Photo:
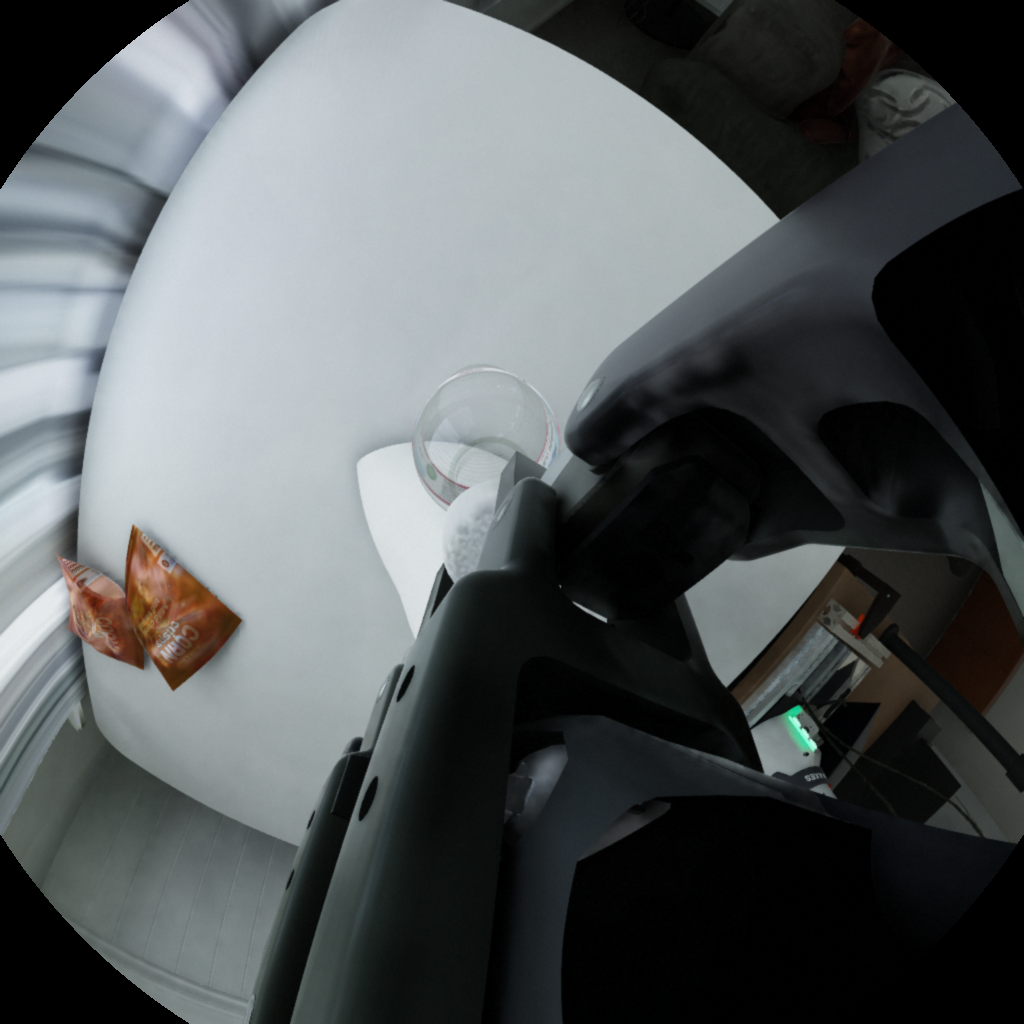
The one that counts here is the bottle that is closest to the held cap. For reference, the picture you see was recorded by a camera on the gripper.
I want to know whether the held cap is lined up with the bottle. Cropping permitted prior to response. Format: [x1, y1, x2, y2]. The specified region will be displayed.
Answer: [400, 420, 600, 620]
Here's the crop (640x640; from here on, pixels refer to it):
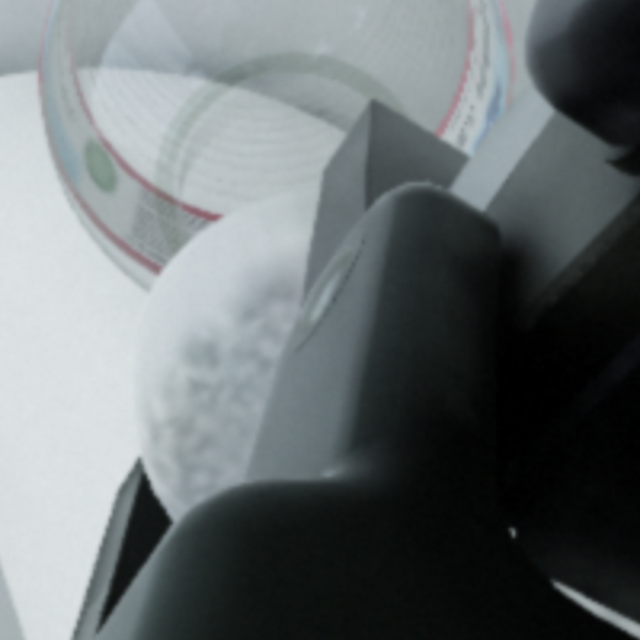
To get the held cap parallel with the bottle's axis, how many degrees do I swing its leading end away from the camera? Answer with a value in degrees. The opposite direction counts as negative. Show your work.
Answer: If it were straight, the held cap would be seen about 25° from end-on
It's seen about 32° from end-on
Its tail end leans 32 - 25 = 7° away from the camera, so its leading end points toward the camera
Final answer: +7
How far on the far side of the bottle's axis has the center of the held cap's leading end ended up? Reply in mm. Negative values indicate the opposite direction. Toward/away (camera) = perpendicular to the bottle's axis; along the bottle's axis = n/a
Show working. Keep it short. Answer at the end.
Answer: Leading end at (318, 355), bottle at (296, 222)
Gap along the axis ≈ 25.5 mm
Pushed straight on, it lands at (301, 241)
Its miss has a component of 20.0 px away from the camera
Scale that way ≈ 10.05 px/mm
Offset = 20.0 / 10.05 = 2.0 mm
Final answer: +2.0
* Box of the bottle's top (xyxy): [178, 107, 414, 330]
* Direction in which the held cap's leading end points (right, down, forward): [-0.17, -0.47, 0.87]
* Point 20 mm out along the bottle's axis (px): (308, 304)
